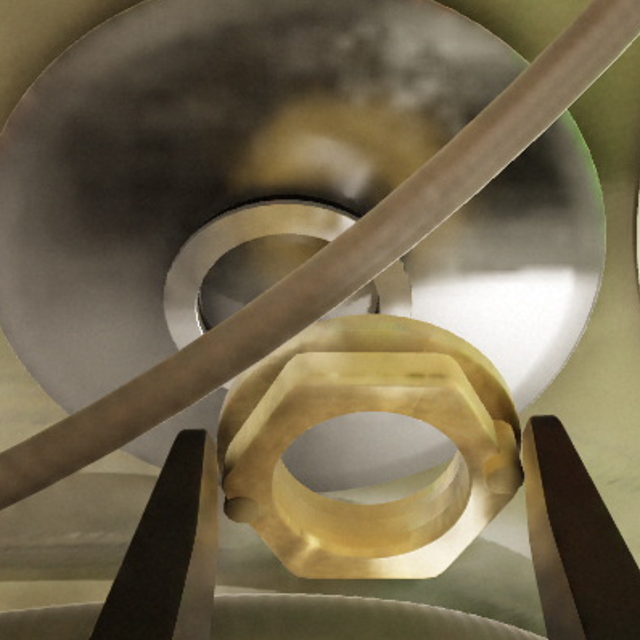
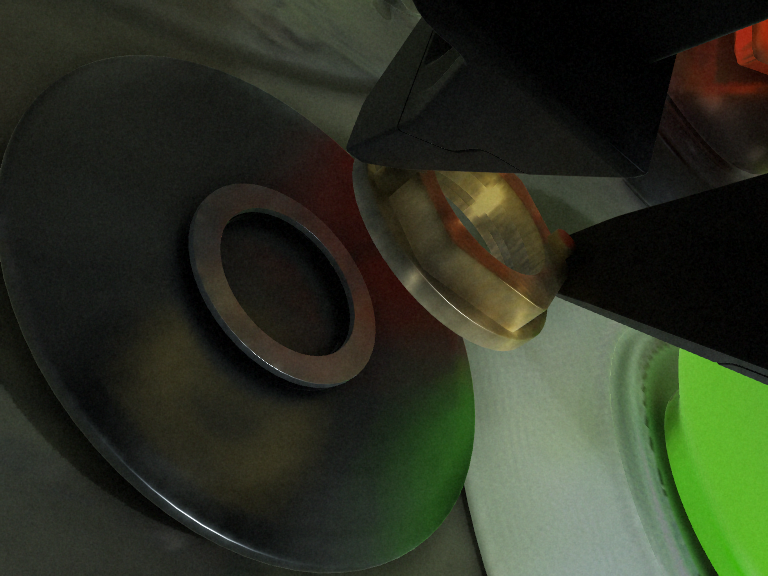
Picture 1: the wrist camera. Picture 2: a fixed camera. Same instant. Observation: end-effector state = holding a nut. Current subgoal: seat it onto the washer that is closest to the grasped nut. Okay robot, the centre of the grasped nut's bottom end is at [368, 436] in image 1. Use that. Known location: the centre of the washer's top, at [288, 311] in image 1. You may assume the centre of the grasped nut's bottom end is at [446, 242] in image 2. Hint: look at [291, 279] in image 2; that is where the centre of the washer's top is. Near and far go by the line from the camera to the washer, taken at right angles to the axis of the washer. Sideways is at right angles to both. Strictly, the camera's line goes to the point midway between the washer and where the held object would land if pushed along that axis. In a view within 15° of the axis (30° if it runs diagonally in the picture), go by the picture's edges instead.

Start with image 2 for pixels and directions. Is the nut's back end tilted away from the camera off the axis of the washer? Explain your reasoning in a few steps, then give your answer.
Leading end at [446, 242]
10 mm back along its center line: [487, 210]
If it were straight, that would be at [488, 213]
The difference has a component of 1.0 px away from the camera
At about 2.37 px/mm, that's 1.0 / 2.37 = 0.4 mm
Its back end leans asin(0.4 / 10) = 2° that way, so its leading end points towards the camera
Answer: yes
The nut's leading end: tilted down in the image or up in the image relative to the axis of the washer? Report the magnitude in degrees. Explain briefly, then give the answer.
Leading end at [446, 242]
10 mm back along its center line: [487, 210]
If it were straight, that would be at [488, 213]
The difference has a component of 2.6 px up in the image
At about 5.69 px/mm, that's 2.6 / 5.69 = 0.5 mm
Its back end leans asin(0.5 / 10) = 3° that way, so its leading end points down in the image
Answer: 3° down
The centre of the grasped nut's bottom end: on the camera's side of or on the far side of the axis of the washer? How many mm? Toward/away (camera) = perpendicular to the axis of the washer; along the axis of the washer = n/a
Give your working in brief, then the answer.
Image 2: leading end at [446, 242], washer at [291, 279]
Image 1: leading end at [368, 436], washer at [288, 311]
Let g be the gap along the axis, d the offset away from image 2's camera, and s the offset downward in image 2
s ≈ 11.9 mm
In image 2 it looks 26.2 mm out along the axis: 0.8 g + 0.6 d - 0.03 s = 26.2
In image 1 it looks 18.8 mm out along the axis: 0.61 g - 0.7 d + 0.37 s = 18.8
Solving: g = 29.4 mm, d = 5.1 mm
Answer: 5.1 mm to the far side
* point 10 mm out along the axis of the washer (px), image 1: [287, 347]
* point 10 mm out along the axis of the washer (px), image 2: [324, 253]
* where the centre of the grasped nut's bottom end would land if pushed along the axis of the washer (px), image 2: [340, 318]
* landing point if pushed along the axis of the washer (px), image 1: [359, 318]
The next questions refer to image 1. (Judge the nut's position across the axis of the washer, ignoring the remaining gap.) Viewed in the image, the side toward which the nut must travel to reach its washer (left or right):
Left
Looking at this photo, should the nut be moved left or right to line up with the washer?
It should be moved left.
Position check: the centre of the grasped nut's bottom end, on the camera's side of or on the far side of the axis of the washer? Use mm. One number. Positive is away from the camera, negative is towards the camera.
1.9
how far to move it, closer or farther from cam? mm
closer, 1.9 mm
